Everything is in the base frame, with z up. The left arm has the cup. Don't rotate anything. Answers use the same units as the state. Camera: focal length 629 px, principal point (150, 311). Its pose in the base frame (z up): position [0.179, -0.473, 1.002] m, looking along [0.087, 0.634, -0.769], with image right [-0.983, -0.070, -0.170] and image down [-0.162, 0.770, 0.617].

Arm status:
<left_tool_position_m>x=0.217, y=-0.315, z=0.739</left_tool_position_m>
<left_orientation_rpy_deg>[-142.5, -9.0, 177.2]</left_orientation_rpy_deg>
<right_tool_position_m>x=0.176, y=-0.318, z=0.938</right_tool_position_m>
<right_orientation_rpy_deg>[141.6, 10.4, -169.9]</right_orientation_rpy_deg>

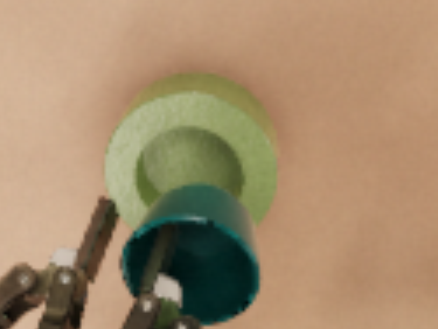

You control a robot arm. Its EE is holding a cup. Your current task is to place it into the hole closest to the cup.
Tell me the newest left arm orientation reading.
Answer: [-142.5, -9.0, 177.2]
